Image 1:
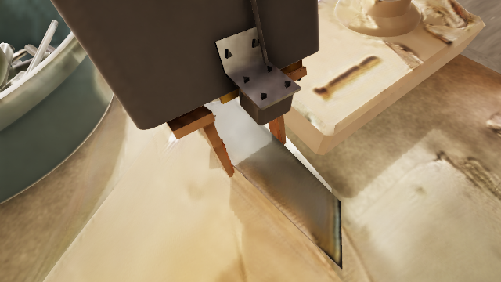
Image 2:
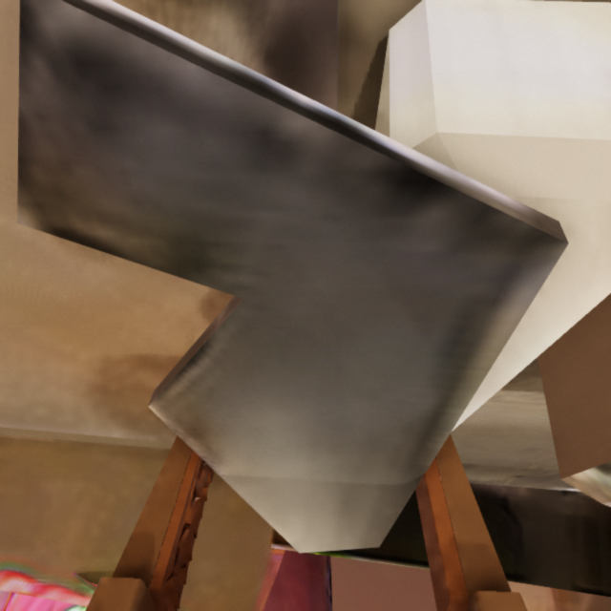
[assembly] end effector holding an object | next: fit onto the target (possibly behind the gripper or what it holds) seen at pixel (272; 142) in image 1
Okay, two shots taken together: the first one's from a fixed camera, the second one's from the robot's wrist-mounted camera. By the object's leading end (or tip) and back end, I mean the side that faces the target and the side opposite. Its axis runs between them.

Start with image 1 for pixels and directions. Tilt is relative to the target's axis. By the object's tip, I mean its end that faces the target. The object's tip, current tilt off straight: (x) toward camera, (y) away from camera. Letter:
x
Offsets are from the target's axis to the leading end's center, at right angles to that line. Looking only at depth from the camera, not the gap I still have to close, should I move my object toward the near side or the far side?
Toward the far side.
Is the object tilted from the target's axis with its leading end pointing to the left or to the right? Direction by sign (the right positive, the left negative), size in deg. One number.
4
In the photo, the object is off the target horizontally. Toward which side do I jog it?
The right side
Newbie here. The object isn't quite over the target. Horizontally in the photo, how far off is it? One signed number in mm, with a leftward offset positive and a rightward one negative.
+15 mm
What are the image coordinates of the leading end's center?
[256, 157]
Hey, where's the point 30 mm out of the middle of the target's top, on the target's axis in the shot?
[273, 124]
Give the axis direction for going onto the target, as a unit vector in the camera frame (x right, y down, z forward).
[0.06, 0.52, 0.85]
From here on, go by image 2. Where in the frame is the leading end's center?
[303, 471]
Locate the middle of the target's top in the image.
[422, 400]
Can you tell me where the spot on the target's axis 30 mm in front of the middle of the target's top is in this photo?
[428, 547]
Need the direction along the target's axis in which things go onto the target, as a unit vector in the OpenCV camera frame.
[0.09, -0.86, 0.50]
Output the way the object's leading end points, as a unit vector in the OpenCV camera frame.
[0.09, -0.78, 0.62]
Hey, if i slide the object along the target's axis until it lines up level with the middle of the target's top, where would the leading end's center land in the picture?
[309, 406]
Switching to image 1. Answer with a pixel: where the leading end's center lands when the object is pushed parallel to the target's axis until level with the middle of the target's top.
[256, 165]
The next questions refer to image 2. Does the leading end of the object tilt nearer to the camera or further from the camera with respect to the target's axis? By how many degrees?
9° further
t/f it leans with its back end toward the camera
true
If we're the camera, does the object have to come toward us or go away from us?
toward us
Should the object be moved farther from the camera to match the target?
No
